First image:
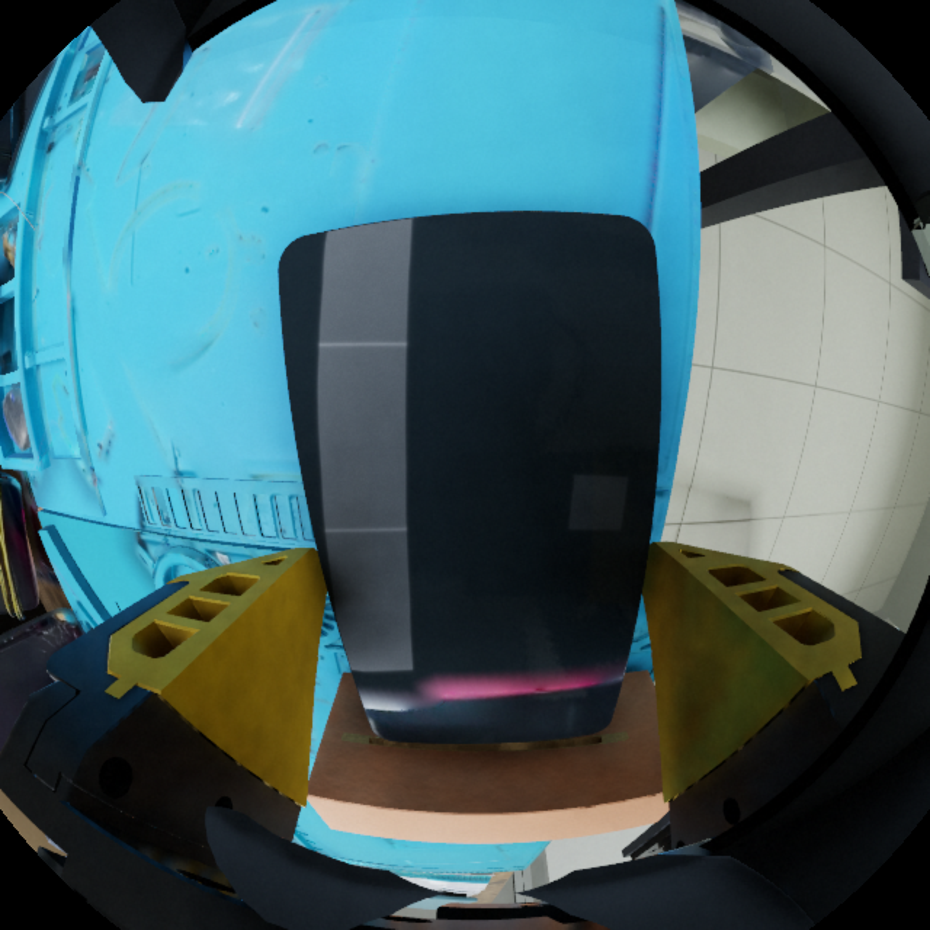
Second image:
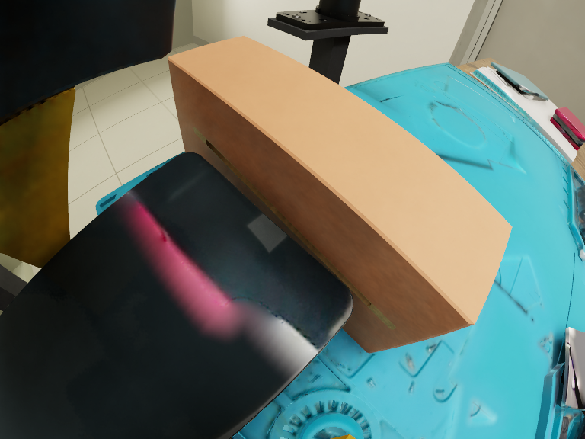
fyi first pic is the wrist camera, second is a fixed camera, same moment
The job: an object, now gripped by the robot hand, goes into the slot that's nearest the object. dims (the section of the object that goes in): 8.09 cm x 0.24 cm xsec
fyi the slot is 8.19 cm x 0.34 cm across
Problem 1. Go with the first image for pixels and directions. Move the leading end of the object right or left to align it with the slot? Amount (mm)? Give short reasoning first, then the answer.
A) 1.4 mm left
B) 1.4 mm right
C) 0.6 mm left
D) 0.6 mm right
Leading end at (491, 742), slot at (487, 747)
Gap along the axis ≈ 3.0 mm
Pushed straight in, it lands at (491, 746)
Its miss has a component of 4.2 px right
Scale that way ≈ 2.91 px/mm
Offset = 4.2 / 2.91 = 1.4 mm
=> A
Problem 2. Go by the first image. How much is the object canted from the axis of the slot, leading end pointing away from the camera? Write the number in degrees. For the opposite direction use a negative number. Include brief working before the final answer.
If it were straight, the object would be seen about 30° from end-on
It's seen about 34° from end-on
Its rear end leans 34 - 30 = 4° away from the camera, so its leading end points toward the camera
=> -4
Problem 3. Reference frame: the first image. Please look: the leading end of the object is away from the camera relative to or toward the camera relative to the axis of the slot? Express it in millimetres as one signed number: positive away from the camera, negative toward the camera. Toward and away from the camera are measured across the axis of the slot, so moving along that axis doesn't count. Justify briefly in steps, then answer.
The first image: leading end at (491, 742), slot at (487, 747)
The second image: leading end at (264, 212), slot at (274, 210)
Let g be the gap along the axis, d the offset away from the first image's camera, and s the offset to the right in the first image
s ≈ 1.5 mm
In the first image it looks 1.9 mm out along the axis: 0.49 g + 0.87 d - 0.01 s = 1.9
In the second image it looks 3.1 mm out along the axis: 0.91 g + 0.39 d + 0.13 s = 3.1
Solving: g = 3.0 mm, d = 0.5 mm
=> 0.5
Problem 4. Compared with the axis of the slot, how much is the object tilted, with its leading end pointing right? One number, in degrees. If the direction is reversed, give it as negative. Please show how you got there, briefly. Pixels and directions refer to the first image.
Leading end at (491, 742)
50 mm back along its center line: (487, 639)
If it were straight, that would be at (502, 647)
The difference has a component of 15.6 px left
At about 3.84 px/mm, that's 15.6 / 3.84 = 4.1 mm
Its rear end leans asin(4.1 / 50) = 5° that way, so its leading end points right
=> 5
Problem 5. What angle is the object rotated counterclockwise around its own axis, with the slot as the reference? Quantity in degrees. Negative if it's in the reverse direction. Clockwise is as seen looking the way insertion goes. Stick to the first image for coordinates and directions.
-1
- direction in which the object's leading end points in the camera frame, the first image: [0.06, 0.96, 0.28]
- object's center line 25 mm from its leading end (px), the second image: (202, 265)
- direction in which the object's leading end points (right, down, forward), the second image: [0.68, -0.61, 0.41]
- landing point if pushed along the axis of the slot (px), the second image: (271, 207)
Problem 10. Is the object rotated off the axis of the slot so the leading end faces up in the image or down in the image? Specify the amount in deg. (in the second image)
5° up
